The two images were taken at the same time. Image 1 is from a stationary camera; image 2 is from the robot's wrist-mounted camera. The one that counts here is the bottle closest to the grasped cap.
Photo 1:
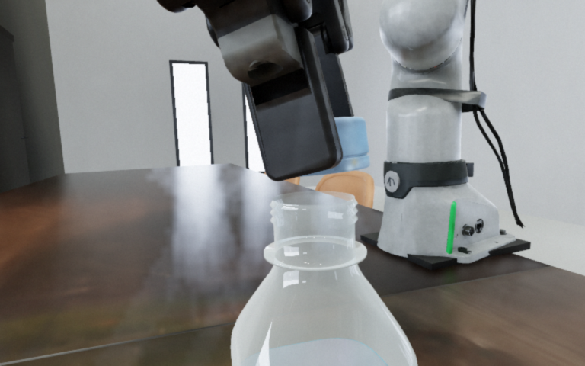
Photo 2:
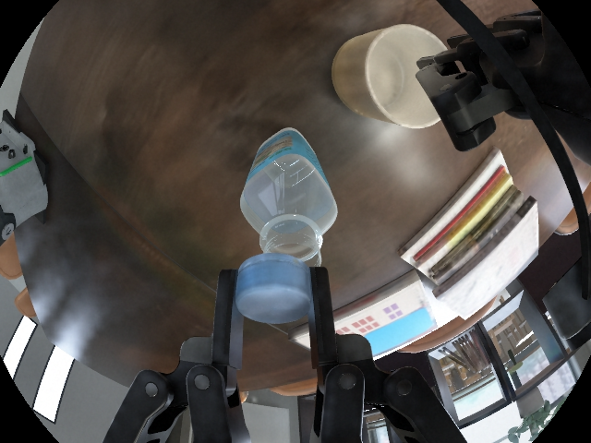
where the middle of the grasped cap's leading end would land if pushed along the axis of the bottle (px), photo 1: x=322, y=195
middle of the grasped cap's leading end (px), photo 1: x=322, y=171
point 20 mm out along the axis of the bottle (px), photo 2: x=294, y=300

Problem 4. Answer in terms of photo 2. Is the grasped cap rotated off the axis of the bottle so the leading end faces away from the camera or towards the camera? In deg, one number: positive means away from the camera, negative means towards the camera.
-5

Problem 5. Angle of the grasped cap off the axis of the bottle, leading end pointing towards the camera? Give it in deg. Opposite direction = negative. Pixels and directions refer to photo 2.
5
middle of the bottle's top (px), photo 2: x=292, y=264

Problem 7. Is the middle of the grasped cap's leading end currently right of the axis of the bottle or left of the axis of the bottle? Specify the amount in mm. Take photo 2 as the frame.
left, 7.9 mm

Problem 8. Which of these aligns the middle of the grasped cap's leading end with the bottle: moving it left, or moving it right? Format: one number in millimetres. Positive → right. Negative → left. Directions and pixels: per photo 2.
7.9
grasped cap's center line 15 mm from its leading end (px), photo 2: x=273, y=307

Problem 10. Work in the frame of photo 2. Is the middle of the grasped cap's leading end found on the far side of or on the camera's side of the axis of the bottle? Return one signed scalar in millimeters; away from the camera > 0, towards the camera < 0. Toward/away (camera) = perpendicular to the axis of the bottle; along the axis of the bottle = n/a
-0.6

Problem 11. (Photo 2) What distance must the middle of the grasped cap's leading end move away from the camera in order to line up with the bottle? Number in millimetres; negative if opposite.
0.6
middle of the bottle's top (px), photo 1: x=313, y=199
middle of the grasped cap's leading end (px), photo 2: x=274, y=276
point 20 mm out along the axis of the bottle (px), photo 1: x=311, y=133
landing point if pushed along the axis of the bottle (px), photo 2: x=274, y=263
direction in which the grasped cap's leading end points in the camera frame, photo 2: [-0.04, -0.63, 0.77]
